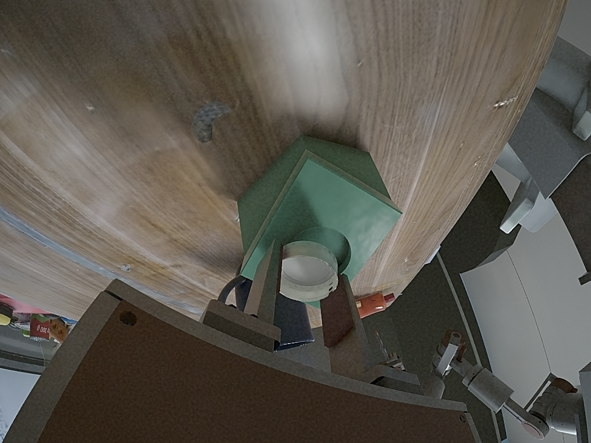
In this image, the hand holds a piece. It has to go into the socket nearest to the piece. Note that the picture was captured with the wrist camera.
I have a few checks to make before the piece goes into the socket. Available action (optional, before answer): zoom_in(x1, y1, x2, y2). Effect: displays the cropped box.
zoom_in(230, 160, 420, 350)
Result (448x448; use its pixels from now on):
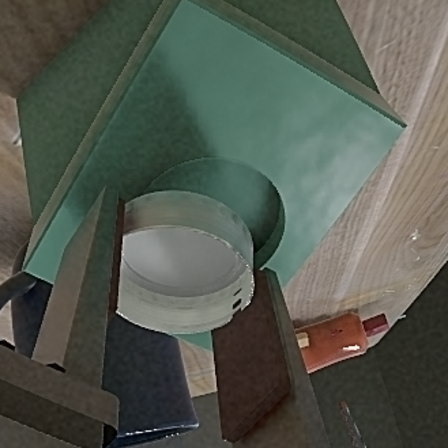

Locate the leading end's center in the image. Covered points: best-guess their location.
[178, 245]

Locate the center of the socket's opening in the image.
[209, 226]

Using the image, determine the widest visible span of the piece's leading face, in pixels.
148 px

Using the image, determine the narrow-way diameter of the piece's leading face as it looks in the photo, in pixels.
105 px

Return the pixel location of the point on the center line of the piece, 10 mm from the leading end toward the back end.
[175, 273]

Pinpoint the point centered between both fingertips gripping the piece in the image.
[171, 264]

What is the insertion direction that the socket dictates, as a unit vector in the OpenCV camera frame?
[-0.01, -0.42, 0.91]

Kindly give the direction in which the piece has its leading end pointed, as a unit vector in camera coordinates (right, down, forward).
[0.12, -0.59, 0.80]

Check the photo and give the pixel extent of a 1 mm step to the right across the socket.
3.7

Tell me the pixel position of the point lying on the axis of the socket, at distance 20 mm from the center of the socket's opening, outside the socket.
[216, 269]

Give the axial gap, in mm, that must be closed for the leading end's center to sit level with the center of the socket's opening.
8.6 mm

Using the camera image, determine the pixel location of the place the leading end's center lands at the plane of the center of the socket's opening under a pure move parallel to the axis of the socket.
[177, 228]

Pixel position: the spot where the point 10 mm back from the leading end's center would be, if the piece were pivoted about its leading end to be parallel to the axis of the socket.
[180, 267]

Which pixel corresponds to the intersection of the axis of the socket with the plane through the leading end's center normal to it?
[212, 243]

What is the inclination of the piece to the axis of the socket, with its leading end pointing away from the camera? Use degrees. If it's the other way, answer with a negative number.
-10.7

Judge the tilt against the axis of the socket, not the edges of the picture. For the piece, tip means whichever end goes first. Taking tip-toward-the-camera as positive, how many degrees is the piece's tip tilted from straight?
10.7 degrees

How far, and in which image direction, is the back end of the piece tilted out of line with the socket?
8.4° to the left

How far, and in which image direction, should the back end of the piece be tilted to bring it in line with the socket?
8.4° to the right
